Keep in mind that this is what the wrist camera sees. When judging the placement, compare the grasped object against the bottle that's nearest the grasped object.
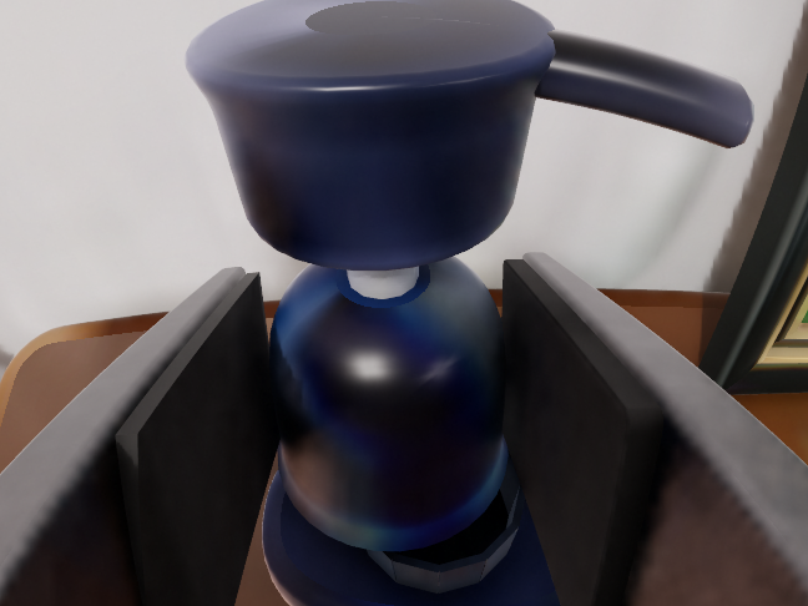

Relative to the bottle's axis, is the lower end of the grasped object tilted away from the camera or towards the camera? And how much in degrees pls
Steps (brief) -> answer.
If it were straight, the grasped object would be seen about 27° from end-on
It's seen about 32° from end-on
Its top leans 32 - 27 = 5° away from the camera, so its lower end points towards the camera
=> 5° towards
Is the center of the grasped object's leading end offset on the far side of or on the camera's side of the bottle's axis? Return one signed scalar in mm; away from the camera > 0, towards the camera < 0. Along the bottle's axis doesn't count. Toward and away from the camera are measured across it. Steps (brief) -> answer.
Lower end at (392, 443), bottle at (438, 484)
Gap along the axis ≈ 2.9 mm
Pushed straight on, it lands at (393, 450)
Its miss has a component of 36.6 px away from the camera
Scale that way ≈ 5.04 px/mm
Offset = 36.6 / 5.04 = 7.3 mm
=> 7.3
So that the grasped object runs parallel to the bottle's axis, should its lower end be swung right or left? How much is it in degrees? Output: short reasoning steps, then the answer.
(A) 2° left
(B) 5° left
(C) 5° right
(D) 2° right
Lower end at (392, 443)
50 mm back along its center line: (379, 206)
If it were straight, that would be at (366, 233)
The difference has a component of 12.8 px right
At about 9.04 px/mm, that's 12.8 / 9.04 = 1.4 mm
Its top leans asin(1.4 / 50) = 2° that way, so its lower end points left
=> D
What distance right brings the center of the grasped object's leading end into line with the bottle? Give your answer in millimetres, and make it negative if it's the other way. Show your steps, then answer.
Lower end at (392, 443), bottle at (438, 484)
Gap along the axis ≈ 2.9 mm
Pushed straight on, it lands at (393, 450)
Its miss has a component of 43.6 px left
Scale that way ≈ 5.54 px/mm
Offset = 43.6 / 5.54 = 7.9 mm
=> 7.9
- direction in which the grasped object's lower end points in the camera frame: [0.01, 0.52, 0.85]
